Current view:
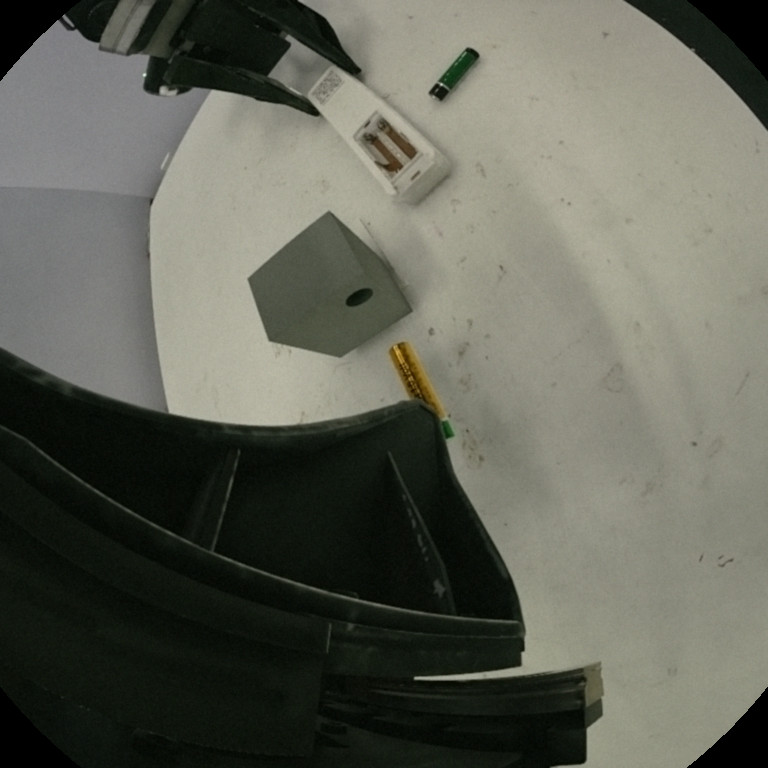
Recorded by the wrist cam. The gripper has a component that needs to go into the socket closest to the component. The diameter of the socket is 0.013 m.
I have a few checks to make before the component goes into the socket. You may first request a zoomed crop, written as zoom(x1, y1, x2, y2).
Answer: zoom(290, 240, 480, 430)
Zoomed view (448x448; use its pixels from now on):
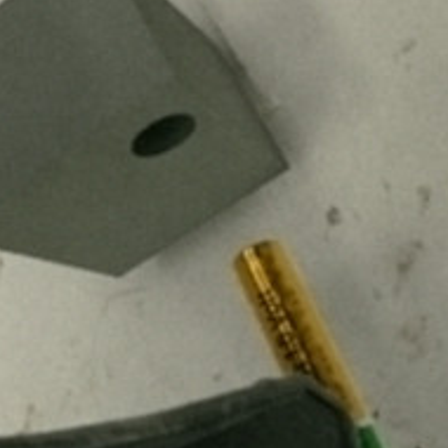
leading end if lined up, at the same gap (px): [229, 263]
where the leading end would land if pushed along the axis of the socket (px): [190, 131]
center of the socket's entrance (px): [163, 136]
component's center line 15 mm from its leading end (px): [291, 328]
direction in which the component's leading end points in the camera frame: [-0.37, -0.85, 0.38]

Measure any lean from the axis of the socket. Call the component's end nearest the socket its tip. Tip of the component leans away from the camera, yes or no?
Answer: Yes

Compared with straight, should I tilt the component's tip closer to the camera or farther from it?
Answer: Closer to the camera.
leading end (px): [256, 255]
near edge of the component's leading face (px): [251, 243]

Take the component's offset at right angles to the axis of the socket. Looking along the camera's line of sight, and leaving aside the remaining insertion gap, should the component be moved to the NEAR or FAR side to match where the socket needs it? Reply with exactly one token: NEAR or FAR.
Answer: NEAR

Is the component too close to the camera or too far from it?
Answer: Too far

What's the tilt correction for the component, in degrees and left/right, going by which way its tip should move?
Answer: 1.6° left

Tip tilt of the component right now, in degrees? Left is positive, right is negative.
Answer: -1.6°
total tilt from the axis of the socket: 9.6 degrees
